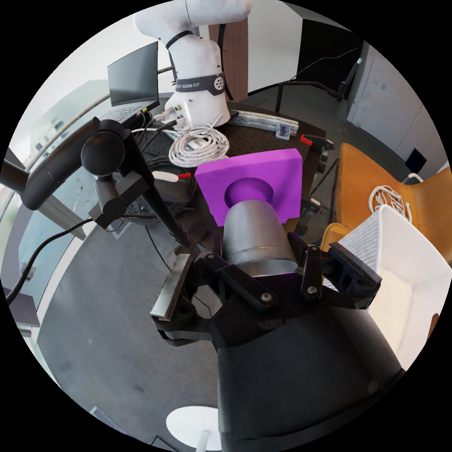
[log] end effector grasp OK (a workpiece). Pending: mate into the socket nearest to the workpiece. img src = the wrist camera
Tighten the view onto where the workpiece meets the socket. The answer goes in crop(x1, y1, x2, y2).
crop(180, 140, 340, 300)
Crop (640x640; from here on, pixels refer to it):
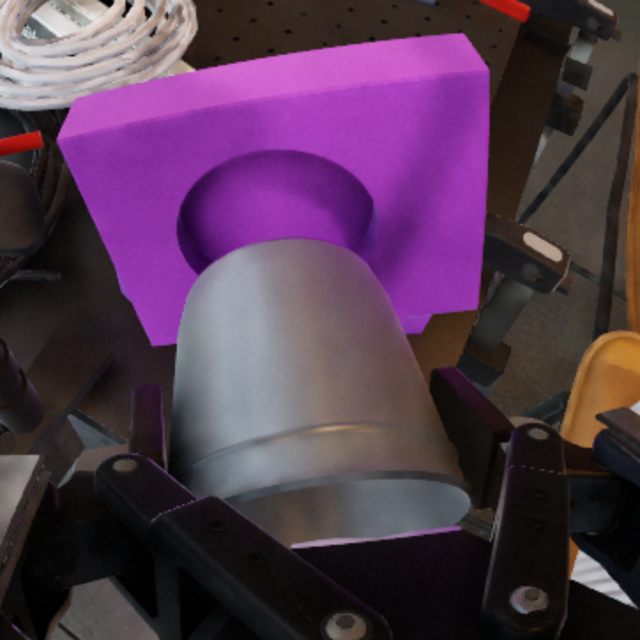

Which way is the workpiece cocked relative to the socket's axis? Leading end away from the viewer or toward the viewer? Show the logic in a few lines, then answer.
Leading end at [280, 299]
50 mm back along its center line: [306, 454]
If it were straight, that would be at [283, 445]
The difference has a component of 12.1 px away from the viewer
At about 2.02 px/mm, that's 12.1 / 2.02 = 6.0 mm
Its back end leans asin(6.0 / 50) = 7° that way, so its leading end points toward the viewer
Answer: toward

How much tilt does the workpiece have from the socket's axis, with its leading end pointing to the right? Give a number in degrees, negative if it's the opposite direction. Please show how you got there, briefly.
Leading end at [280, 299]
50 mm back along its center line: [306, 454]
If it were straight, that would be at [283, 445]
The difference has a component of 23.8 px to the right
At about 3.96 px/mm, that's 23.8 / 3.96 = 6.0 mm
Its back end leans asin(6.0 / 50) = 7° that way, so its leading end points to the left
Answer: -7

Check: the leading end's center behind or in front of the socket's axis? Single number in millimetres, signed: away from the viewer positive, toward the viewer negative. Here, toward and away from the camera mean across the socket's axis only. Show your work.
Leading end at [280, 299], socket at [278, 234]
Gap along the axis ≈ 26.7 mm
Pushed straight in, it lands at [278, 241]
Its miss has a component of 7.0 px away from the viewer
Scale that way ≈ 2.34 px/mm
Offset = 7.0 / 2.34 = 3.0 mm
Answer: 3.0

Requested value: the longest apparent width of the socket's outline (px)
202

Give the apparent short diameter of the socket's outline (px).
154

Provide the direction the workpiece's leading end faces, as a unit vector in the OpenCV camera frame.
[-0.05, -0.83, 0.56]

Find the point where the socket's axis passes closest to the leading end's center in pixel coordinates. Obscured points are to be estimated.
[279, 292]
